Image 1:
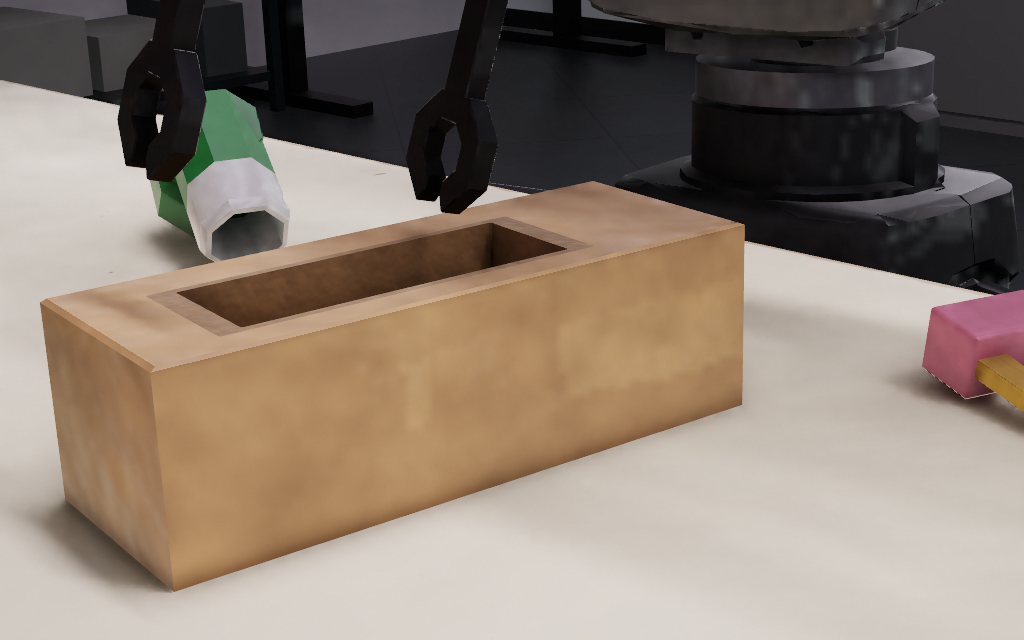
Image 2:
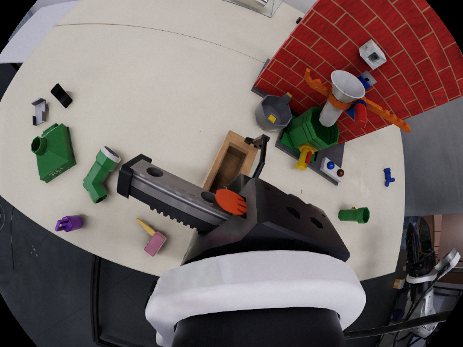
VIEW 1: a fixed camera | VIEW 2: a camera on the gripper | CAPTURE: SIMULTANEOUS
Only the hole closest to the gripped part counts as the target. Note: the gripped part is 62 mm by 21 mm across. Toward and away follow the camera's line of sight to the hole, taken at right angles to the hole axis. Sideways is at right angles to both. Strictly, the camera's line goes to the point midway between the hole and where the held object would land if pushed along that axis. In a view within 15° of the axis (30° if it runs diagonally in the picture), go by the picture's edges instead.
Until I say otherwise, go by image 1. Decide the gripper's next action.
Swing the gripped part's rear end 16 degrees left and 4 degrees toward the camera, pivoting on its leading end. Shift the gripped part 12.0 mm right and 2.5 mm toward the camera. Then push it straight in.
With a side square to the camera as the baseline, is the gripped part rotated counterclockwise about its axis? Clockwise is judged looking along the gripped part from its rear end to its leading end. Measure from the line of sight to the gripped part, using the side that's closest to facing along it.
Yes
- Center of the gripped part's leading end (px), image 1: (302, 191)
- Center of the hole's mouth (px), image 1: (377, 270)
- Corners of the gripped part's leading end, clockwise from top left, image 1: (120, 163), (430, 199), (465, 216), (150, 182)
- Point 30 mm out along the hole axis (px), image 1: (367, 99)
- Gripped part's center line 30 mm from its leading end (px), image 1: (339, 19)
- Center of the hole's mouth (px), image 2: (227, 173)
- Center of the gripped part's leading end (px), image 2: (240, 167)
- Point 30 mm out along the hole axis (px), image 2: (235, 168)
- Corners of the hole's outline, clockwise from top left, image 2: (229, 145), (246, 154), (226, 203), (207, 194)
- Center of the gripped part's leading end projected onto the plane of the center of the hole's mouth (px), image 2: (236, 169)
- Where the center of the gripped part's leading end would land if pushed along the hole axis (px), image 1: (307, 270)
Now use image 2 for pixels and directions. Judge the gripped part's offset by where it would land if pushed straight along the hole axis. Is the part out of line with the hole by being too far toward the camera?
No
